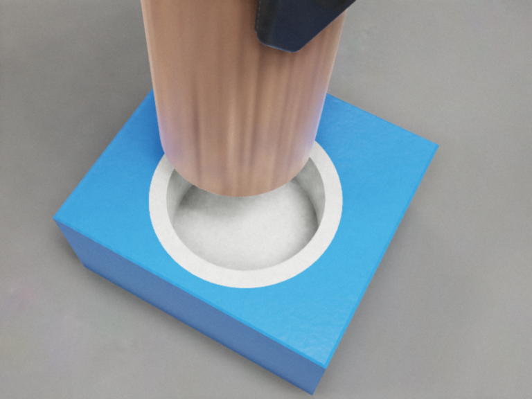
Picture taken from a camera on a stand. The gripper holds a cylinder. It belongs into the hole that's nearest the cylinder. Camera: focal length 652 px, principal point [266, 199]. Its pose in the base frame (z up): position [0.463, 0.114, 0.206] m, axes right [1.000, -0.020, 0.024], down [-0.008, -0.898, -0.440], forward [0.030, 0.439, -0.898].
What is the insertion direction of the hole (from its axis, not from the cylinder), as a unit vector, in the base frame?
[0.00, 0.00, -1.00]

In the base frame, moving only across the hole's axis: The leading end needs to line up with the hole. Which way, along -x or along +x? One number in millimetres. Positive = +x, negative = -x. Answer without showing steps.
2

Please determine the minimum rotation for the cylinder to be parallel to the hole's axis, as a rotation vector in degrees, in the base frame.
[1, -3, 0]

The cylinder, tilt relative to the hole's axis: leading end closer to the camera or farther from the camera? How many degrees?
closer, 1 degree

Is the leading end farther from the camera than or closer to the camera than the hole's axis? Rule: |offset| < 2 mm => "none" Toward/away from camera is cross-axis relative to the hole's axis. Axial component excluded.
farther

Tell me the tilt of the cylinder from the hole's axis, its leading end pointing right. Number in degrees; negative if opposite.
-3

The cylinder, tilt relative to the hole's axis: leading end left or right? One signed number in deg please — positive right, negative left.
-3

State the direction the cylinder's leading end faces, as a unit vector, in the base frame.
[-0.04, -0.02, -1.00]

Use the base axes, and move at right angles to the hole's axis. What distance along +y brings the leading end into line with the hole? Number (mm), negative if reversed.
-17
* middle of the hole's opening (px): [246, 195]
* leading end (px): [237, 129]
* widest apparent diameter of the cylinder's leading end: 155 px
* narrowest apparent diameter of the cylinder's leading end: 129 px
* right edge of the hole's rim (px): [325, 194]
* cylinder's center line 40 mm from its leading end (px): [242, 33]
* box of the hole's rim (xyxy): [166, 128, 325, 270]
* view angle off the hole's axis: 26 degrees
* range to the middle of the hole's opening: 18.6 cm
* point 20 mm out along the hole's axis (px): [245, 160]
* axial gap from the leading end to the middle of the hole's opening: 8 mm
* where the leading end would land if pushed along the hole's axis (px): [238, 143]
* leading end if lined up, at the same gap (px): [245, 182]
